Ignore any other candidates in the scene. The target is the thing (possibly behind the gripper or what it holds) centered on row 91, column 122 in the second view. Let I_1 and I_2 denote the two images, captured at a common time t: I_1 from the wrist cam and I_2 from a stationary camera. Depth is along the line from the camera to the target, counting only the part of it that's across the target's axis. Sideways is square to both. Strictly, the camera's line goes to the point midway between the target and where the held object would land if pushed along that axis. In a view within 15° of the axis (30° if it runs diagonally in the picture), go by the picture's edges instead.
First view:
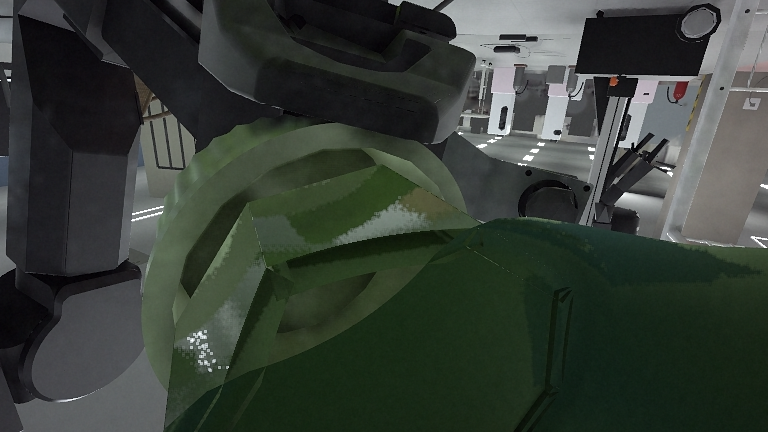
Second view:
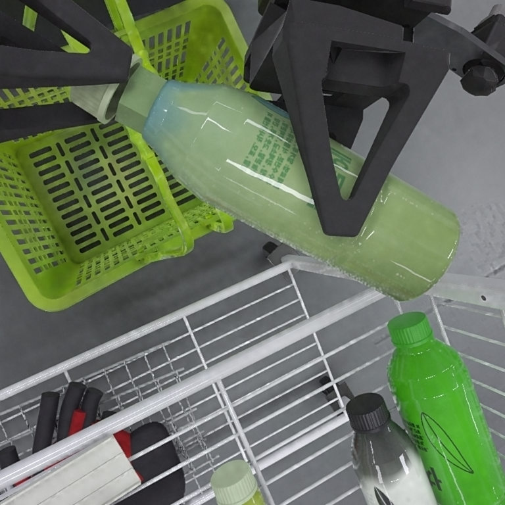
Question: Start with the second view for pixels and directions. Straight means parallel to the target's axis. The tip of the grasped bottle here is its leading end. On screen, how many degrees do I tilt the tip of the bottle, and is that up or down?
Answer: 5°, up
